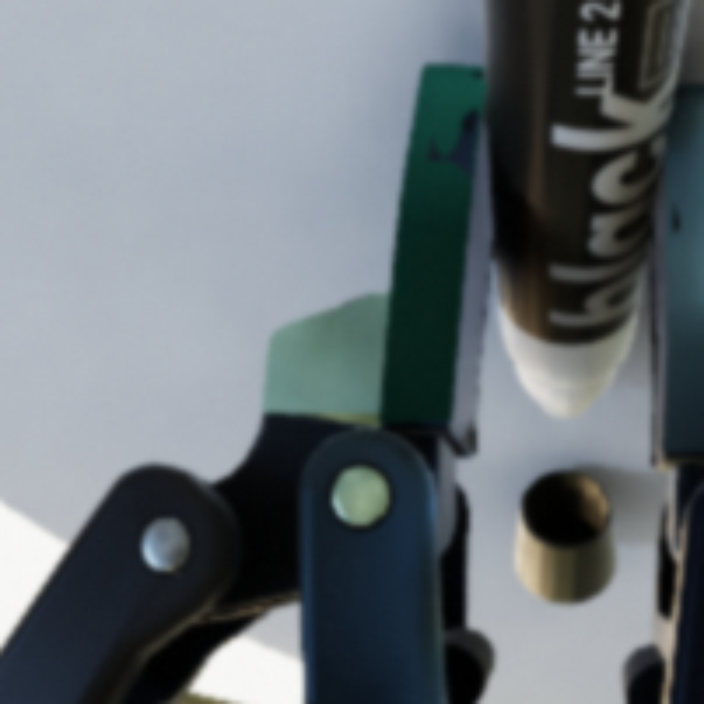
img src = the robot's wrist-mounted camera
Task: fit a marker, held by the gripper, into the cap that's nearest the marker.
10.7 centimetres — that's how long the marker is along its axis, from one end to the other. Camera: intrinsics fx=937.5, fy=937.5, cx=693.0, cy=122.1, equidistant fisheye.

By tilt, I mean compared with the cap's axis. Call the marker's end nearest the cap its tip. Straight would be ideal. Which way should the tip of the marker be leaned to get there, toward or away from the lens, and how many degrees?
Toward the lens, 5°
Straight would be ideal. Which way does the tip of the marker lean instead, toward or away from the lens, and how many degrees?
Away from the lens, 5°
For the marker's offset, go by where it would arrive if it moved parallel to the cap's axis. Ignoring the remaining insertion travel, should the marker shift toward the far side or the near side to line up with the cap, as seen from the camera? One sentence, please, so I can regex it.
It should shift toward the near side.
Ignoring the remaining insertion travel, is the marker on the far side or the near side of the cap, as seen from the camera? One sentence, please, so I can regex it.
It is on the far side.
